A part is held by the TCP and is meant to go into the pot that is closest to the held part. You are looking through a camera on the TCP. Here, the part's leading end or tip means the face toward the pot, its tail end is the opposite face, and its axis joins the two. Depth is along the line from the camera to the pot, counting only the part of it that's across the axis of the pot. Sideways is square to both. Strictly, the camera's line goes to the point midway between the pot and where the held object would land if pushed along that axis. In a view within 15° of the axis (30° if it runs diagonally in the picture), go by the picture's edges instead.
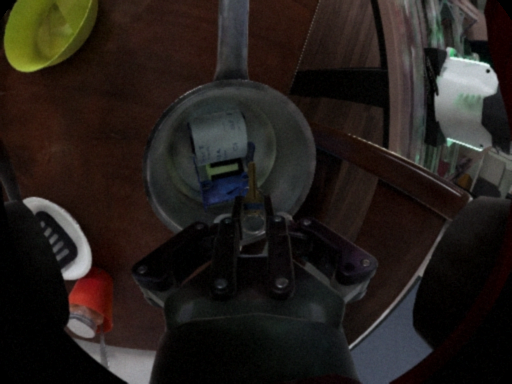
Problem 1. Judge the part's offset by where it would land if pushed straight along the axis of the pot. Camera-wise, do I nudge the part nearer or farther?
nearer

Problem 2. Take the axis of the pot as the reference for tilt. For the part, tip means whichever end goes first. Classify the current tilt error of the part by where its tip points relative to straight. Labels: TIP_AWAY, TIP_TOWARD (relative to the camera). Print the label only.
TIP_AWAY

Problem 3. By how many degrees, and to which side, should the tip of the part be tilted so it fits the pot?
15° to the left
